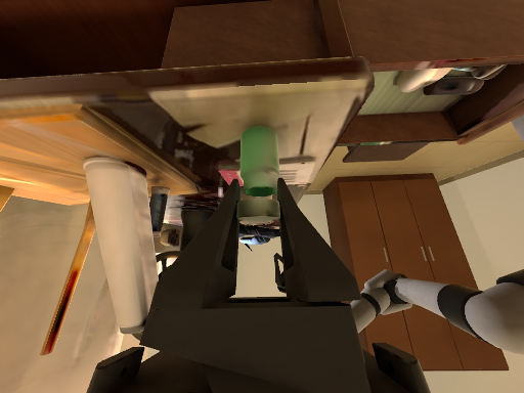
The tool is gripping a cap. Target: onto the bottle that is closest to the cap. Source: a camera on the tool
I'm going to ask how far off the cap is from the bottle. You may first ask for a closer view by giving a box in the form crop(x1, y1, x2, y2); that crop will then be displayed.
crop(200, 150, 310, 260)
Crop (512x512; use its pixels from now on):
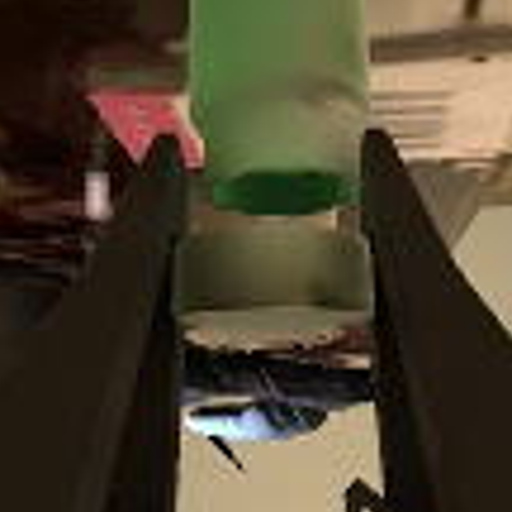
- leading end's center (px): (272, 246)
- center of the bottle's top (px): (282, 195)
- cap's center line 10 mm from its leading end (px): (273, 312)
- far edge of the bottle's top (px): (282, 219)
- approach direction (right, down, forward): [-0.03, -0.95, 0.30]
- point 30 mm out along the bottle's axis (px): (287, 392)
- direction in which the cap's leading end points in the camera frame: [-0.01, -0.97, 0.24]
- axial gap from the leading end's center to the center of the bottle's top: 8.6 mm
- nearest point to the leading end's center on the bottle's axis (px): (283, 248)
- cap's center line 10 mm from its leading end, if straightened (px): (274, 312)
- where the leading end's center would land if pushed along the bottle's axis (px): (271, 192)
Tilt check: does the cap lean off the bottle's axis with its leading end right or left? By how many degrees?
0.6 deg right
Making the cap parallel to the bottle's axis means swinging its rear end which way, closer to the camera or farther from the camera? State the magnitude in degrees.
3.2 deg closer
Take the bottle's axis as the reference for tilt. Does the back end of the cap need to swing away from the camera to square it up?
No
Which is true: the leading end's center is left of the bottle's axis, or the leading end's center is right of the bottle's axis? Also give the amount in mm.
1.6 mm left
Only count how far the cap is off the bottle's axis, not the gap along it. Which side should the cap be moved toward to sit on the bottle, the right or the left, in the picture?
right
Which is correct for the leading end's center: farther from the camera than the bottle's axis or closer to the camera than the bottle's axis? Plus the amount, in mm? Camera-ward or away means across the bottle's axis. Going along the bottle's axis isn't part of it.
Unclear from this view: somewhere between 9.0 mm closer and 1.0 mm farther. I'd look again from closer, or from another side.
